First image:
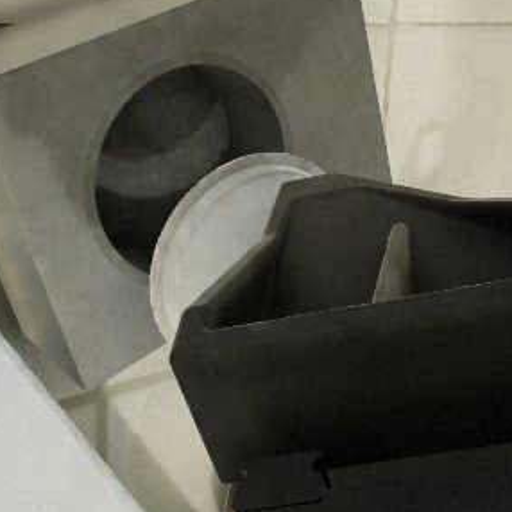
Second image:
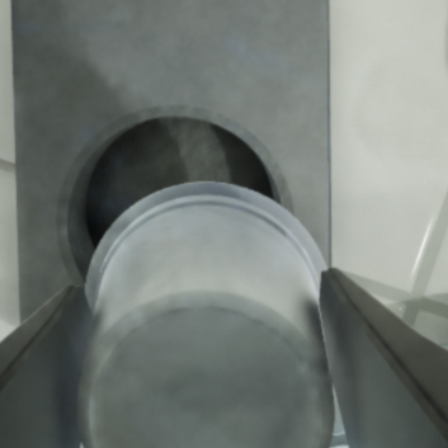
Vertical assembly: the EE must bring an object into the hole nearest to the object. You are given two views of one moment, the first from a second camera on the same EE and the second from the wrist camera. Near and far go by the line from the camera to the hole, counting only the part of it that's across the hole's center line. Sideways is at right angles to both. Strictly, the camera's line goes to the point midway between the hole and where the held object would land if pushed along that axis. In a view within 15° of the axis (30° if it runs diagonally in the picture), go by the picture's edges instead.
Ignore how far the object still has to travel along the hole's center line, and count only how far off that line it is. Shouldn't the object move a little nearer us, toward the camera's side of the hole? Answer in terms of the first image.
No
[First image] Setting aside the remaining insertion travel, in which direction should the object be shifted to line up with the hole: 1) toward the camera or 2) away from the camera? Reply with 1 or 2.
2
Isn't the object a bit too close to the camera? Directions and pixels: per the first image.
Yes
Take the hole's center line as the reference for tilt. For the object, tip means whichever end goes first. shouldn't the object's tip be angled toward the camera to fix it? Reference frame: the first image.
yes
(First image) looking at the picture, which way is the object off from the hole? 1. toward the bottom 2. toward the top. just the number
1
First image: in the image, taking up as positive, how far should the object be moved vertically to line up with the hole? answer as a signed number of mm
+13.5 mm
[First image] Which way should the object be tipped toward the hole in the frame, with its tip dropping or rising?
dropping
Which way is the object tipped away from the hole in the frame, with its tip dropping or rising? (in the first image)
rising
